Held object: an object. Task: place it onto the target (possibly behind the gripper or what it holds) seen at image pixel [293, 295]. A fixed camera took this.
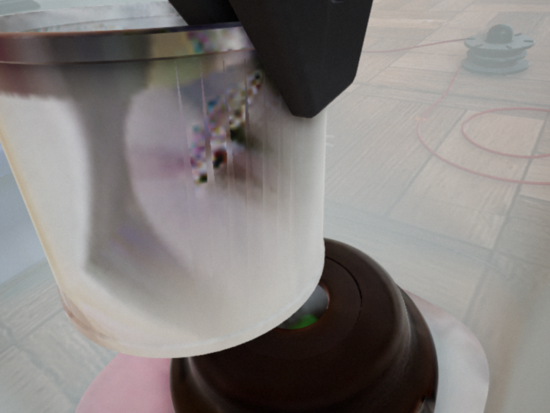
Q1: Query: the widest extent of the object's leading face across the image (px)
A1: 266
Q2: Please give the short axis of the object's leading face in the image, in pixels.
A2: 159
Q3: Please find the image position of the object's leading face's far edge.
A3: (195, 193)
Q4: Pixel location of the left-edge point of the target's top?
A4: (215, 314)
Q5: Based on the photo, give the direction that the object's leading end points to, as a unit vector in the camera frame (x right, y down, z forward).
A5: [0.03, 0.87, 0.50]
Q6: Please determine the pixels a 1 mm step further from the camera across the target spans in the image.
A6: 2.6
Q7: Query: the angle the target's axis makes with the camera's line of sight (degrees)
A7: 41
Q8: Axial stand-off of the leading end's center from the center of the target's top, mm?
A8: 26.0 mm
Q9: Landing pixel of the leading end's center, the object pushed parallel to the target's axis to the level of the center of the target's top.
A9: (218, 318)
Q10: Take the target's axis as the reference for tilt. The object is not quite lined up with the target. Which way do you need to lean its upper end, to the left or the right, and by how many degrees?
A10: To the left, 6°
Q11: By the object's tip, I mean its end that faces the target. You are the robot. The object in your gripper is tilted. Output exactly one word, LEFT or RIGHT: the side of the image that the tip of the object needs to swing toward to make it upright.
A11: RIGHT
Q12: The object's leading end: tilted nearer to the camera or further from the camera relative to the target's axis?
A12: Nearer
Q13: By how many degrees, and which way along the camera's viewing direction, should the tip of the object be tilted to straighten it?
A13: 4° away from the camera
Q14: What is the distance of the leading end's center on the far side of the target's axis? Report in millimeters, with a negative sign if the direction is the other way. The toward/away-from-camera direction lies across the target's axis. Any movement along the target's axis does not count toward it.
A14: -2.0
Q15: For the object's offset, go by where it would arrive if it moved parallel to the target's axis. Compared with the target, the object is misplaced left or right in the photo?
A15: Left
